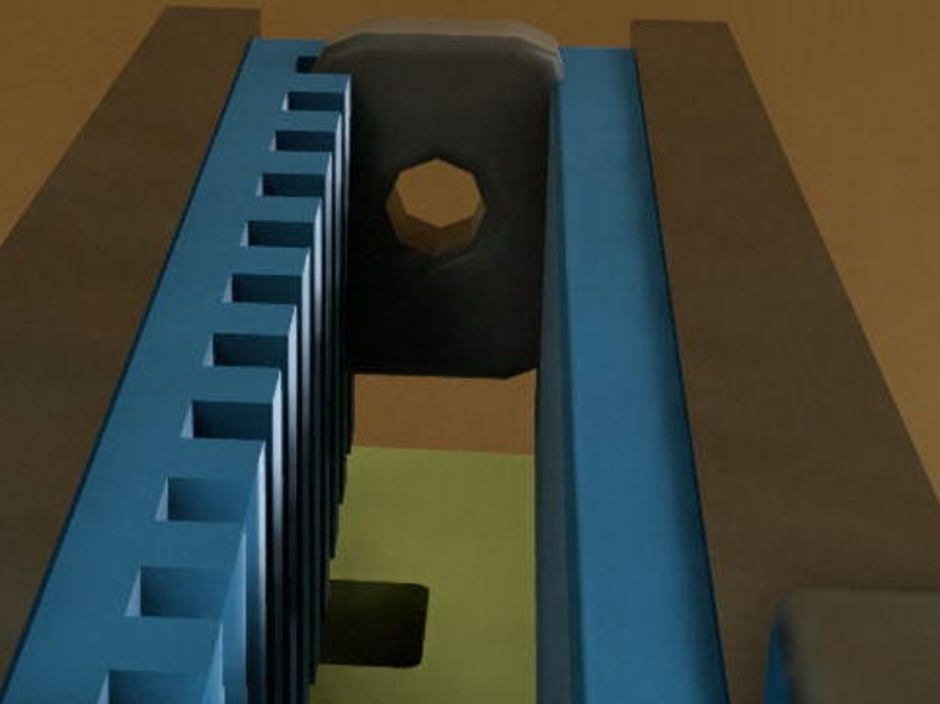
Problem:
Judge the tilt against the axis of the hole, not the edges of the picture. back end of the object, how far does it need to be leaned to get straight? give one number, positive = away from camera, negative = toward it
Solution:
-3°

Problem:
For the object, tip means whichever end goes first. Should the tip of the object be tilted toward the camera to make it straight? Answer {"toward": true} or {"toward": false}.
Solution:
{"toward": false}

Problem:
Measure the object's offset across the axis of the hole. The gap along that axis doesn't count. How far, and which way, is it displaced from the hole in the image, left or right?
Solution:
5 mm right
